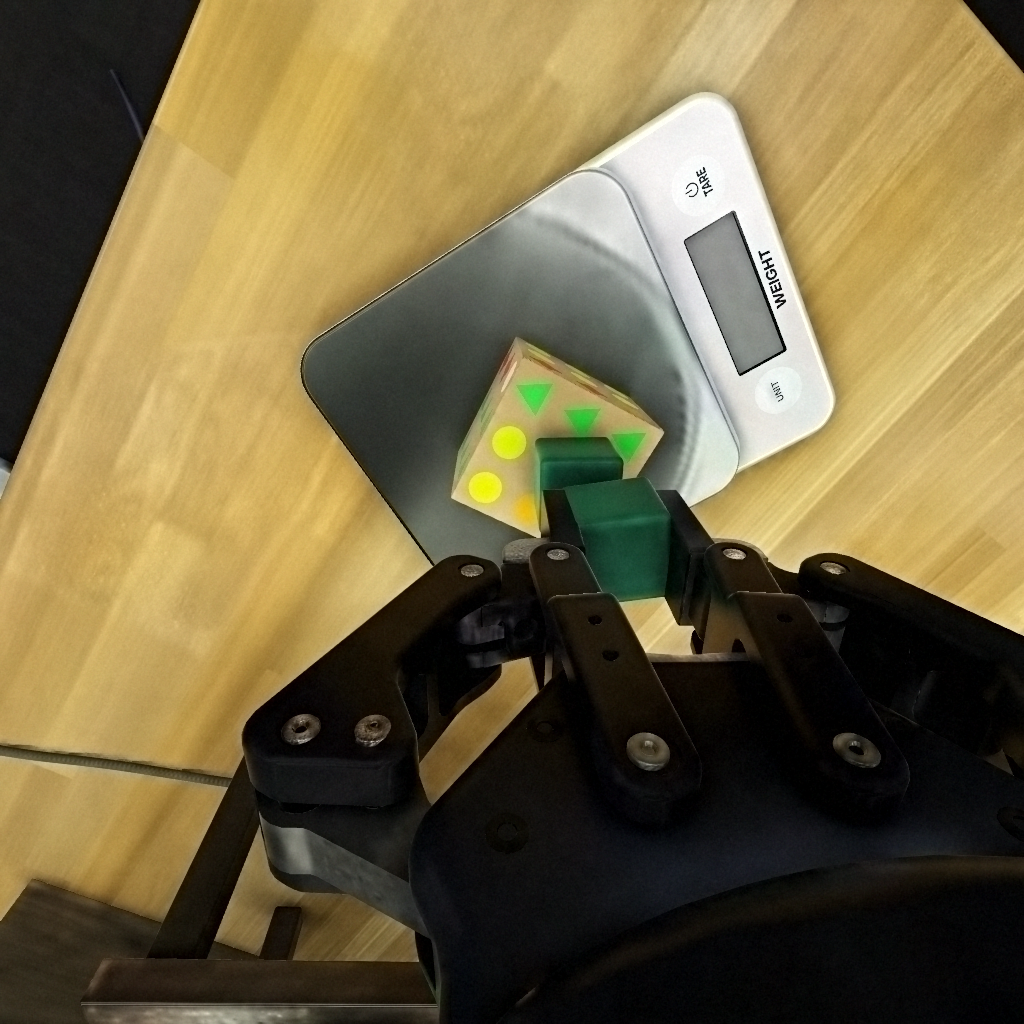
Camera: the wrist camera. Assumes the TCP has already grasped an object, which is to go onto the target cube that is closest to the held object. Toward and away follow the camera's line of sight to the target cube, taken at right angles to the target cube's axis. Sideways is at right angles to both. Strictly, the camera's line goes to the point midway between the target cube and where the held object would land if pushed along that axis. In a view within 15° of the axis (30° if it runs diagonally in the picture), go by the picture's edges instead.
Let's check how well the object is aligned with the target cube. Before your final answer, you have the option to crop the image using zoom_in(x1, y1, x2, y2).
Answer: zoom_in(500, 370, 740, 610)
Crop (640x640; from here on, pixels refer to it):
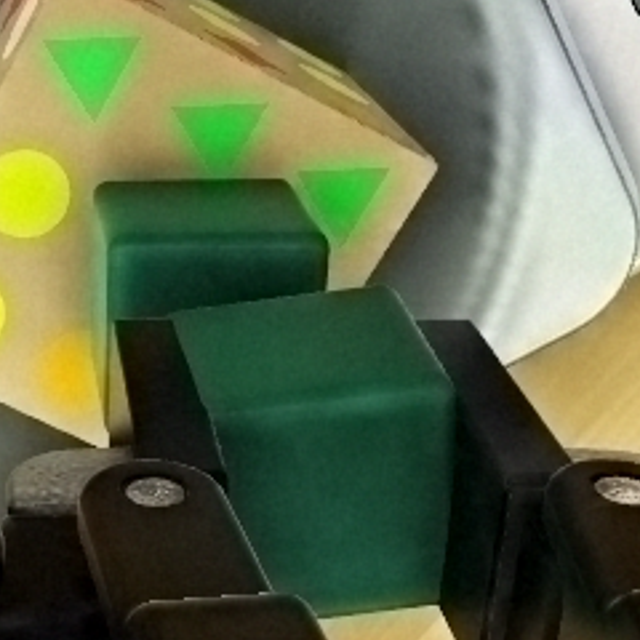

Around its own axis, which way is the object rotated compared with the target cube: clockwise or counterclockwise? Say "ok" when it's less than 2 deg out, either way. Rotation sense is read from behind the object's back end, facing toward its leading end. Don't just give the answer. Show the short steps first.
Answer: Across its leading end, its midline runs from (168, 413) to (397, 382)
Matched to the target cube, that would run from (168, 399) to (397, 396)
So it's rolled about 8° counterclockwise
So: Counterclockwise

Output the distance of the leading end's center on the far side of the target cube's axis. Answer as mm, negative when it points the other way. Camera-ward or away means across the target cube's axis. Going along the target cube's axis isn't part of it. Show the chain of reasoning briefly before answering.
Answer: Leading end at (282, 398), target cube at (216, 343)
Gap along the axis ≈ 10.5 mm
Pushed straight on, it lands at (266, 361)
Its miss has a component of 35.4 px away from the camera
Scale that way ≈ 7.79 px/mm
Offset = 35.4 / 7.79 = 4.5 mm
So: 4.5

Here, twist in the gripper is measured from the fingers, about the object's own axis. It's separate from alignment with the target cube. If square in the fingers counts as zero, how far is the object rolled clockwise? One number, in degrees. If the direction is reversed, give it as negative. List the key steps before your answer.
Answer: Across its leading end, its midline runs from (168, 413) to (397, 382)
Square in the fingers, that would run from (168, 398) to (397, 397)
So it's rolled about 8° counterclockwise
So: -8

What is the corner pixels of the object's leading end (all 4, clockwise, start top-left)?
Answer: (157, 308), (393, 276), (401, 482), (179, 511)

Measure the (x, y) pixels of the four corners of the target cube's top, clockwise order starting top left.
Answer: (110, 241), (332, 238), (316, 439), (106, 443)

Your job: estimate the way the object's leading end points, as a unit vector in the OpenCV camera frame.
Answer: [-0.02, -0.43, 0.90]

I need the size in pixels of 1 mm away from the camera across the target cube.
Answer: 7.8

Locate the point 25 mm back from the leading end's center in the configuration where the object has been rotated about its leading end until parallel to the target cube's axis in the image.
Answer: (330, 504)
